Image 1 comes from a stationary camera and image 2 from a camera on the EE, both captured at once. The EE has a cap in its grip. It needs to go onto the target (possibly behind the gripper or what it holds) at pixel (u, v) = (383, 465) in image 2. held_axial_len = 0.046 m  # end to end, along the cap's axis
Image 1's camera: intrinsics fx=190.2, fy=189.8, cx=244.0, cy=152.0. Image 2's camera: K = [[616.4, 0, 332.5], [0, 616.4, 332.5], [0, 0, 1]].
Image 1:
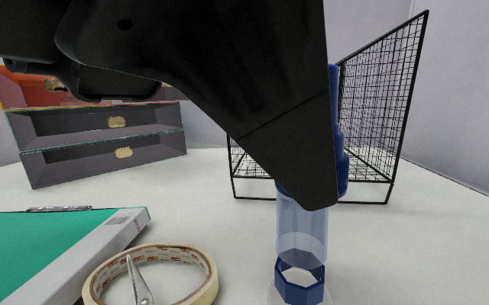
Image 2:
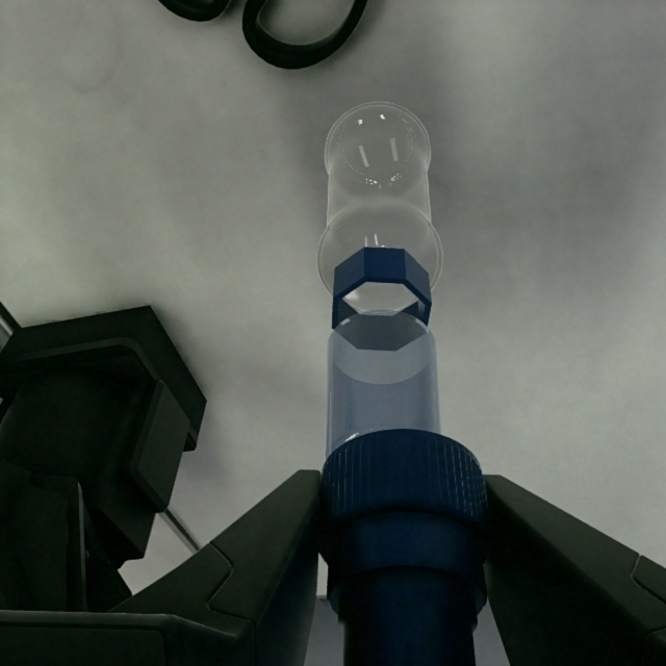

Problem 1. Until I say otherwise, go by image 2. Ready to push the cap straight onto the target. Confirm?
No. Shift the cap 2.9 mm left and 2.6 mm toward the camera. Then guide it straight on.
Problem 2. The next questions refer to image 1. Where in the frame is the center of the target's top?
(302,190)
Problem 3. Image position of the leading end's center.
(308,185)
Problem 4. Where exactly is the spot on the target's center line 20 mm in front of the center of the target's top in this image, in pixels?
(304,141)
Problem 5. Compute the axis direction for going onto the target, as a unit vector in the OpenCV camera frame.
[0.05, 0.96, 0.27]
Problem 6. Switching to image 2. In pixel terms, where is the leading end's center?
(400,478)
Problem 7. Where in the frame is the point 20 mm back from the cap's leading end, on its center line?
(405,590)
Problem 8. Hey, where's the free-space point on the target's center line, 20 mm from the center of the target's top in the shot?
(385,577)
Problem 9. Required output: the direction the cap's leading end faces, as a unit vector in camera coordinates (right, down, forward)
[0.04, -0.67, 0.74]
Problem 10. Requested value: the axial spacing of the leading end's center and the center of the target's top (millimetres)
0.9
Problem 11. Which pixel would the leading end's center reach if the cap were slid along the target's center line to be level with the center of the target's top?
(400,473)
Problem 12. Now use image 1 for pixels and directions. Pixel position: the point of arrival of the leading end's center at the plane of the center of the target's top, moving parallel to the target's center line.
(308,187)
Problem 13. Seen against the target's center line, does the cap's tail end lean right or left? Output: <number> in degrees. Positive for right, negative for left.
-1
